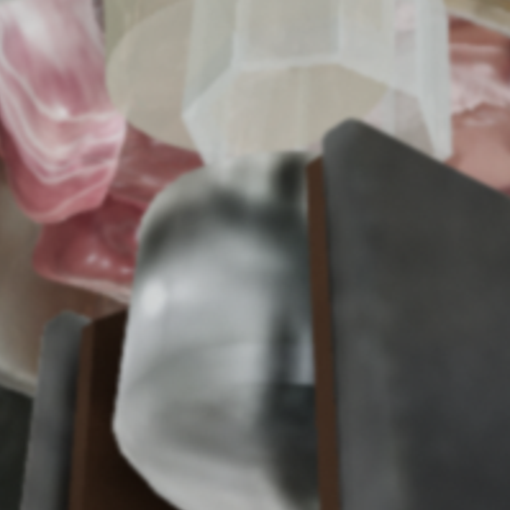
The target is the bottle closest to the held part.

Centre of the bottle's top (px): (316, 136)
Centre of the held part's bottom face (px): (305, 256)
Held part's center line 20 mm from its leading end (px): (296, 469)
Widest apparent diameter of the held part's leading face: 342 px
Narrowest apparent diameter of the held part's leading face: 196 px
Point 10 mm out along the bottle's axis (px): (313, 230)
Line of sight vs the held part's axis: 55.6°
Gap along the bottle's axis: 10 mm
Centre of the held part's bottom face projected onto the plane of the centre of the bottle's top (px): (310, 162)

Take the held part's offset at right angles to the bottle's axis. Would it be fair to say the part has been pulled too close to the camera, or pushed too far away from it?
pushed

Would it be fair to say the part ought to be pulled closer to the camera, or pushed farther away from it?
pulled

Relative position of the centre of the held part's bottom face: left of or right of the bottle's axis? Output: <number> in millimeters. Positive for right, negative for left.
-1

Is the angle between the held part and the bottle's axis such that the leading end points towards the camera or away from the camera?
Away

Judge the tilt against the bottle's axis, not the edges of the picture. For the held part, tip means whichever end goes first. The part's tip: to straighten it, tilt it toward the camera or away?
Toward, by 2.4°.
